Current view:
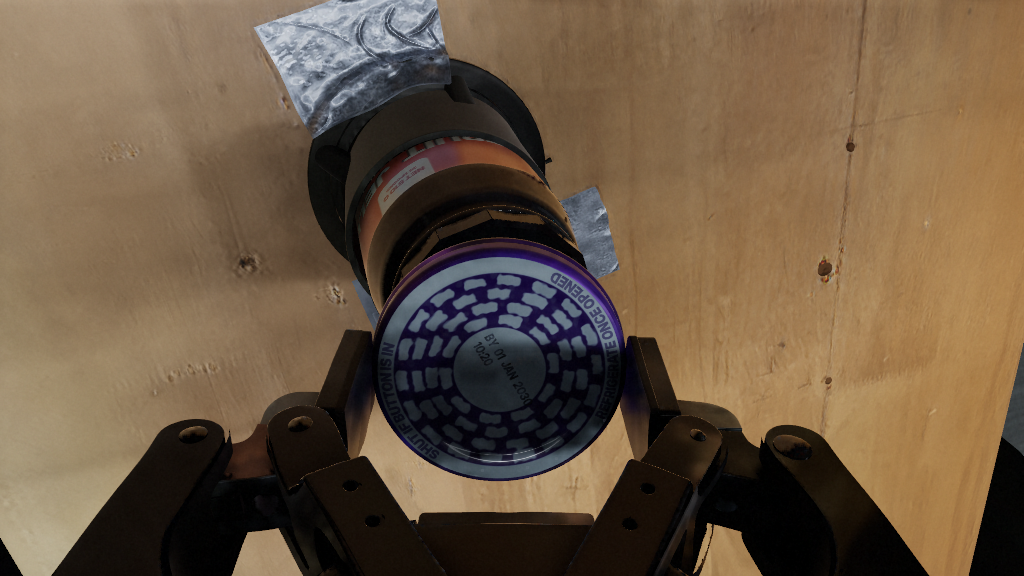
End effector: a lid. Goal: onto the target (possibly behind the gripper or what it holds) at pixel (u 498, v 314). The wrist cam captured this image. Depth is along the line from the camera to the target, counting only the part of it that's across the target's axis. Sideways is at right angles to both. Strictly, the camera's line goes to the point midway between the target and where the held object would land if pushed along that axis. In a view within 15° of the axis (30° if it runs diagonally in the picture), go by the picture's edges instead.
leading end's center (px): [499, 358]
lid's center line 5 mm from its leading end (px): [499, 366]
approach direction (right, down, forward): [-0.25, -0.43, 0.87]
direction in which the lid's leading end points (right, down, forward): [-0.03, -0.33, 0.94]
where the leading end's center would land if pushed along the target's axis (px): [480, 317]
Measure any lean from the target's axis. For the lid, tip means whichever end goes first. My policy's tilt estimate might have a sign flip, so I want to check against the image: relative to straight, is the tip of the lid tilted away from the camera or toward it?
The tip is tilted away from the camera.
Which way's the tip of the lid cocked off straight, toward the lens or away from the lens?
Away
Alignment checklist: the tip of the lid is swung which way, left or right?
right
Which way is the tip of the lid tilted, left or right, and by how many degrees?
Right, 9 degrees
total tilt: 14°
